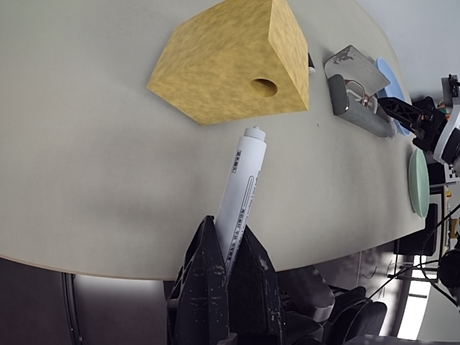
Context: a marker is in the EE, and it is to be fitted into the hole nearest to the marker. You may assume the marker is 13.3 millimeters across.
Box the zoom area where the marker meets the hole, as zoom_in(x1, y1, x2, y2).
zoom_in(140, 20, 350, 230)
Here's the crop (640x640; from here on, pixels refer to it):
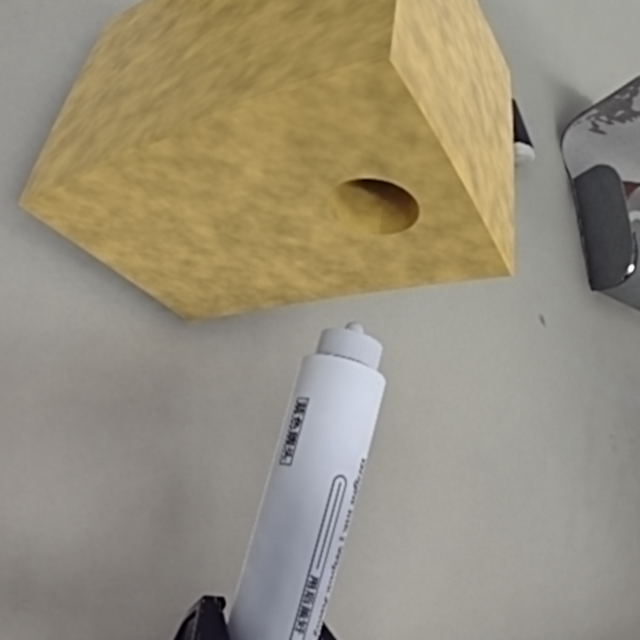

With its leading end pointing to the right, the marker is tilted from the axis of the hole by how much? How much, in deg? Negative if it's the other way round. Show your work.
Leading end at (356, 322)
30 mm back along its center line: (306, 509)
If it were straight, that would be at (326, 511)
The difference has a component of 20.6 px to the left
At about 6.93 px/mm, that's 20.6 / 6.93 = 3.0 mm
Its rear end leans asin(3.0 / 30) = 6° that way, so its leading end points to the right
So: 6

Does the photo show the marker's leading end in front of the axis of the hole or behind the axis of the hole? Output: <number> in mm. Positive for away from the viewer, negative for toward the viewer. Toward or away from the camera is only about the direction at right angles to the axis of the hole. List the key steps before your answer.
Leading end at (356, 322), hole at (373, 207)
Gap along the axis ≈ 20.3 mm
Pushed straight in, it lands at (370, 218)
Its miss has a component of 11.0 px away from the viewer
Scale that way ≈ 3.53 px/mm
Offset = 11.0 / 3.53 = 3.1 mm
So: 3.1

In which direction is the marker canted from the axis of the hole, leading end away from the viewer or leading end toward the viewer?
toward
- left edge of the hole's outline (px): (327, 201)
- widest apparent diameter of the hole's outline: 93 px
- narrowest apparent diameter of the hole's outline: 55 px
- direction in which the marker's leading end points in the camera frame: [0.27, -0.96, 0.11]
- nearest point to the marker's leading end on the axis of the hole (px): (358, 313)
